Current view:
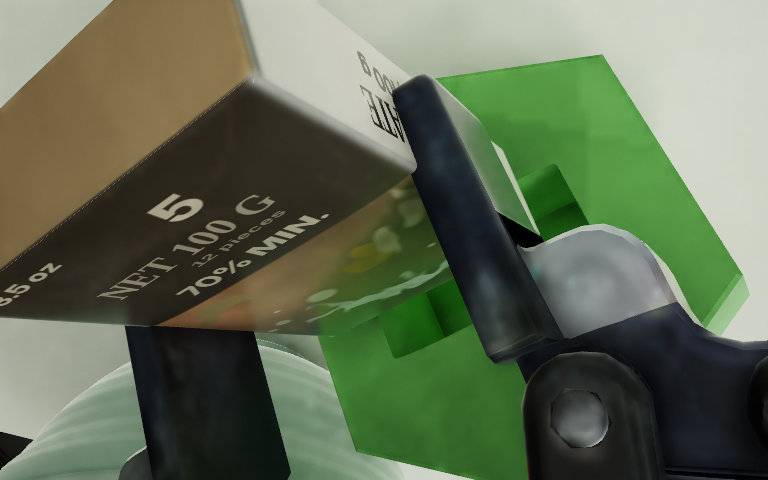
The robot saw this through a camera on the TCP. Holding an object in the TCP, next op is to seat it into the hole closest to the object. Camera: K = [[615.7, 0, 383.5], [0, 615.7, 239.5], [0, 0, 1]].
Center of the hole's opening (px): (470, 264)
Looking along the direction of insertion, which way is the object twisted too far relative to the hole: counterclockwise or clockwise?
clockwise
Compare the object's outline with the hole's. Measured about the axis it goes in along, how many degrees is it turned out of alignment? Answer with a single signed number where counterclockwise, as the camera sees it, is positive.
-3 degrees
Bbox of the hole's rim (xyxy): [361, 157, 606, 363]
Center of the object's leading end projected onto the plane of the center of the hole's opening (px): (440, 253)
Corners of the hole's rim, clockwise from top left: (361, 273), (552, 157), (606, 254), (395, 363)
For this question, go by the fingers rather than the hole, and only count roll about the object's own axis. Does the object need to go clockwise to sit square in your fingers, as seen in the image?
No
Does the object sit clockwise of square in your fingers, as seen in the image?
Yes
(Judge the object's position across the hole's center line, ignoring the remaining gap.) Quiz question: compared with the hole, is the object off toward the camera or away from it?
Away from it
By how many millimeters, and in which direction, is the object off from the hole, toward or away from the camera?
7.6 mm away from the camera
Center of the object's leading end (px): (413, 245)
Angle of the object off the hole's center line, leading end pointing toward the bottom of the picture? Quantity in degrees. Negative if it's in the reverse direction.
1
